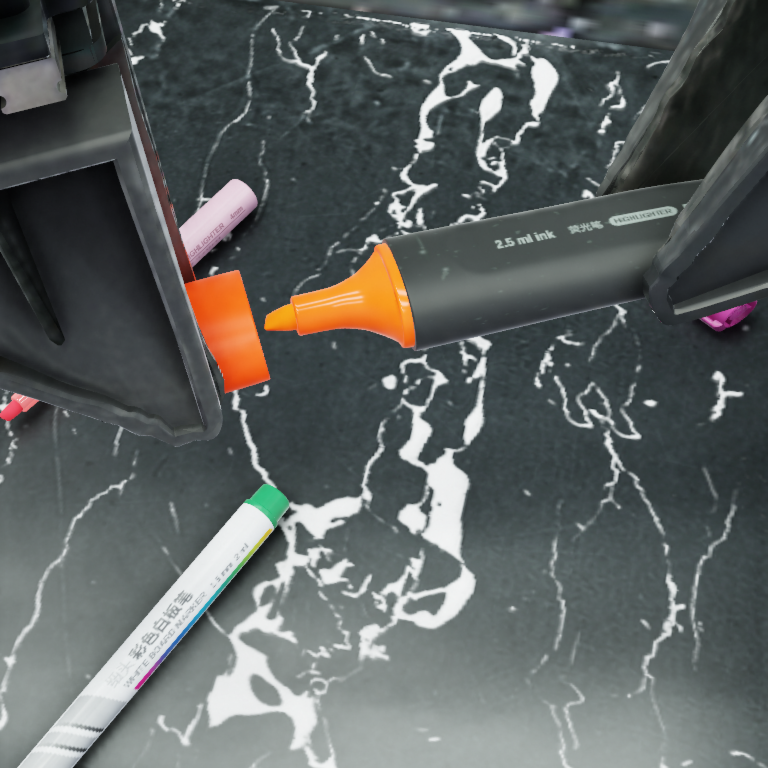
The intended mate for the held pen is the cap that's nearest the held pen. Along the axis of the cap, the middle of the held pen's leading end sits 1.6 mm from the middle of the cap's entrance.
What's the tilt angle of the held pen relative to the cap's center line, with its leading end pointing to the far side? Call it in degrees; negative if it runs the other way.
-2
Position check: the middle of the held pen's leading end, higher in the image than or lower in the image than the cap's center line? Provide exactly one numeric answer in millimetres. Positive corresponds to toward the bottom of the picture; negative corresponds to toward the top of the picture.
0.4
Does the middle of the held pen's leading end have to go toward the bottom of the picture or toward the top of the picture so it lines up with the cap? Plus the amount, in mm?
up, 0.4 mm
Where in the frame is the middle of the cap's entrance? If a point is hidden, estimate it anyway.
x=254, y=323
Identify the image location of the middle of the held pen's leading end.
x=262, y=323
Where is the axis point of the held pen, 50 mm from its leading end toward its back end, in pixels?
x=509, y=270
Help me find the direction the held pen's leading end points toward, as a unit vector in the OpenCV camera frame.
[-0.97, 0.21, -0.12]
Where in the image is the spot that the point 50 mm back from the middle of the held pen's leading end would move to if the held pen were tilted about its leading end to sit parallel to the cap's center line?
x=507, y=255
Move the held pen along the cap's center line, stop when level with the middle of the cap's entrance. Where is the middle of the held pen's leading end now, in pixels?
x=254, y=325
